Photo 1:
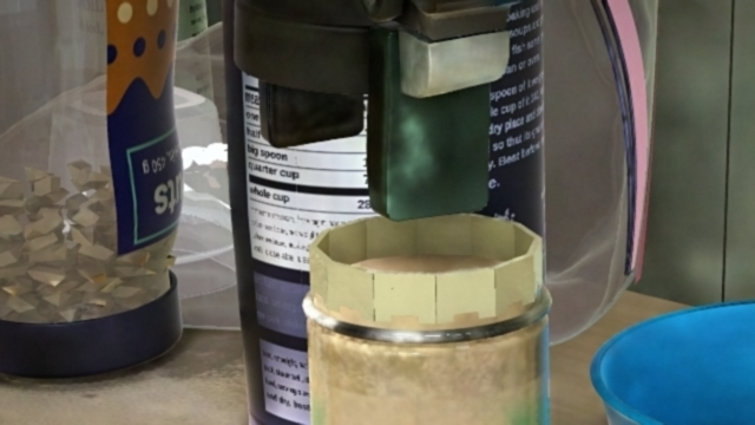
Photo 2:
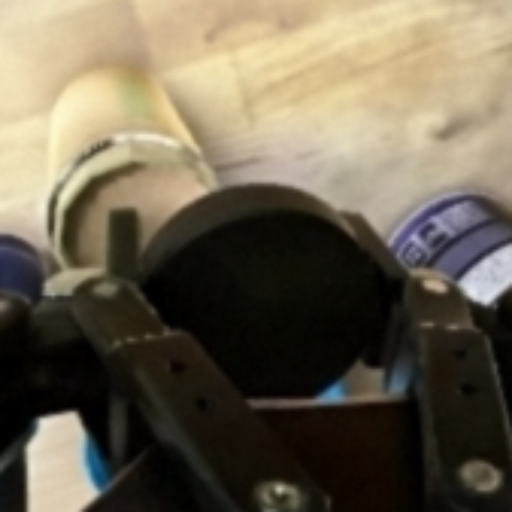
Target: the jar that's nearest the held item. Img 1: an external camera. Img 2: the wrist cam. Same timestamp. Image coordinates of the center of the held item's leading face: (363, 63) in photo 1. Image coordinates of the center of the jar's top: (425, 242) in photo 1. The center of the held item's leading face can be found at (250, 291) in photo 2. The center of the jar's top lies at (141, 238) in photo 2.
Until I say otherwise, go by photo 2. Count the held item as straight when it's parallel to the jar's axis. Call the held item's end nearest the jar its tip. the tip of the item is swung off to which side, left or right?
right
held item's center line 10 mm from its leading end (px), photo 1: (364, 13)
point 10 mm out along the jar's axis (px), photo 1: (424, 191)
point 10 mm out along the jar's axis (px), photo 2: (145, 257)
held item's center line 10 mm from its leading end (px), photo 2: (258, 317)
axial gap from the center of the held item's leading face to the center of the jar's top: 31 mm
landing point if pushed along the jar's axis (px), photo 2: (220, 227)
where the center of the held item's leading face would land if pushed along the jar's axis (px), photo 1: (367, 220)
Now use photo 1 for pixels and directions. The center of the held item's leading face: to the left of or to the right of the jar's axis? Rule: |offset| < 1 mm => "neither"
left
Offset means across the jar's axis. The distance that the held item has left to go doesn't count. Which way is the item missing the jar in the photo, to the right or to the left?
It's missing it to the left.
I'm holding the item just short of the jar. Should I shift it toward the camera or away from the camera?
I should shift it toward the camera.
